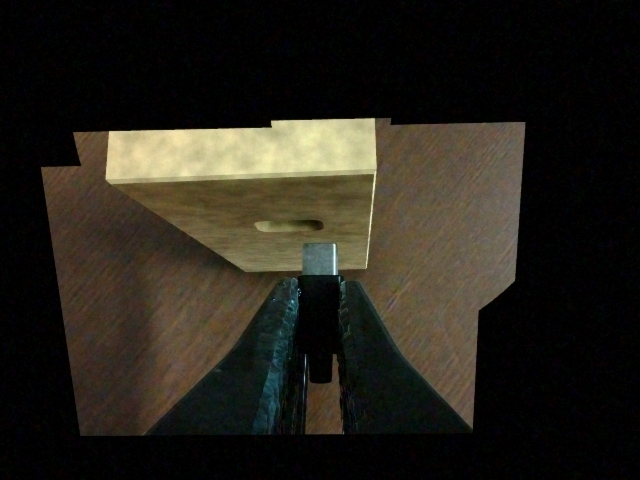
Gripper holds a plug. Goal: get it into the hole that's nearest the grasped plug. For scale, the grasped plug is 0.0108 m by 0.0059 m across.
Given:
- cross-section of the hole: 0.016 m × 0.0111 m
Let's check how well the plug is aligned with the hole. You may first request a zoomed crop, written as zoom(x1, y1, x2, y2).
zoom(130, 130, 420, 420)
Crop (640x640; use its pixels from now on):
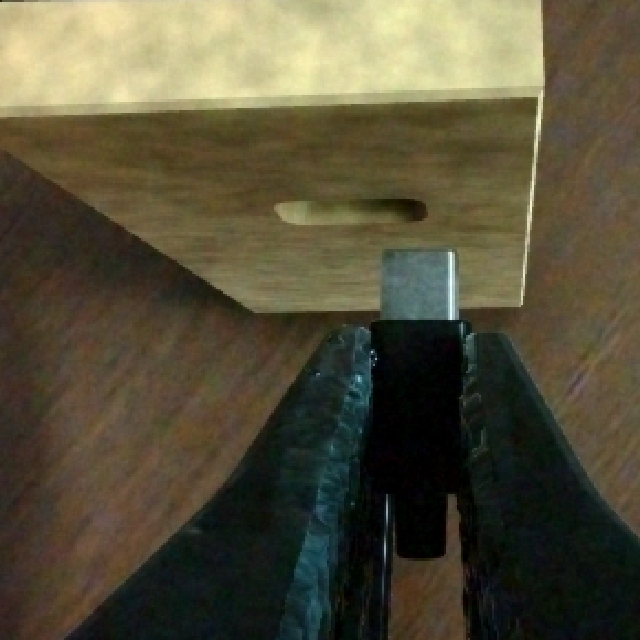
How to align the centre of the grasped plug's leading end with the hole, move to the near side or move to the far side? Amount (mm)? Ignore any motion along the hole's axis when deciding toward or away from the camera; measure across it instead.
Far side, 1 mm
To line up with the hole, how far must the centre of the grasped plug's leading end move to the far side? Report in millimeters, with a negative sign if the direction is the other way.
+1
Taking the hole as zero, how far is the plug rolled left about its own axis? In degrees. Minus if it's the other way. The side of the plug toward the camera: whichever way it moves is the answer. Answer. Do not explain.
-7
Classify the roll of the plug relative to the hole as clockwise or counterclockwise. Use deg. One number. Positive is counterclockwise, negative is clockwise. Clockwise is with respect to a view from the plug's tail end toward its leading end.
-7
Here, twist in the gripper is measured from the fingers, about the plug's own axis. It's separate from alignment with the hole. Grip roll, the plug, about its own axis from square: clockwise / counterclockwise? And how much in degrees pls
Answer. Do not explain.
Clockwise, 4°
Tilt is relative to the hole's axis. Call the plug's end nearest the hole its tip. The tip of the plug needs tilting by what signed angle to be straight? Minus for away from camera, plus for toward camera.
-4°
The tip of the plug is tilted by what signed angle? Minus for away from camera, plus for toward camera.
+4°
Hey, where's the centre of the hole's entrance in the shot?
[352, 212]
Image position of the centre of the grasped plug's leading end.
[419, 250]
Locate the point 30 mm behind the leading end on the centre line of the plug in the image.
[420, 541]
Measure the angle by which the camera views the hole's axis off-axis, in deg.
77°
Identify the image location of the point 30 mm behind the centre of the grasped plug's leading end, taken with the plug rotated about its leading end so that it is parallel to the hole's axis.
[423, 543]
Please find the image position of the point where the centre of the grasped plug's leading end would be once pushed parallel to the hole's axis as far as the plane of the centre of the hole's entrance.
[418, 210]
